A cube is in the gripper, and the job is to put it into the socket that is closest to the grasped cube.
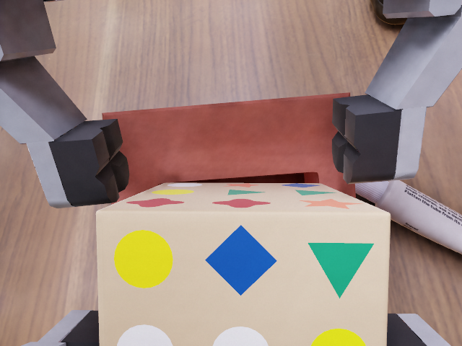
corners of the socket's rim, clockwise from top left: (156,183), (318,171), (328,328), (171,337)
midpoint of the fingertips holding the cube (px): (241,336)
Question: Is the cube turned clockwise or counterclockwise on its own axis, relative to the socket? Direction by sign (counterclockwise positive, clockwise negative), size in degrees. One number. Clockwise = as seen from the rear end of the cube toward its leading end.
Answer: -4
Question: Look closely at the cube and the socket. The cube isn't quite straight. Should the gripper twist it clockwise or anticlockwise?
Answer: anticlockwise
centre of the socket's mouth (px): (243,256)
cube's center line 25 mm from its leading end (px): (241,288)
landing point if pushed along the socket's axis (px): (241,258)
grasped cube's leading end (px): (241,260)
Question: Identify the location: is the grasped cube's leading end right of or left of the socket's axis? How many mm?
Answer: 0.4 mm left
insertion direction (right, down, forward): [0.03, -0.07, 1.00]
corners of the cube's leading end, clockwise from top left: (163,182), (322,182), (319,337), (165,334)
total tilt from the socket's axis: 0°
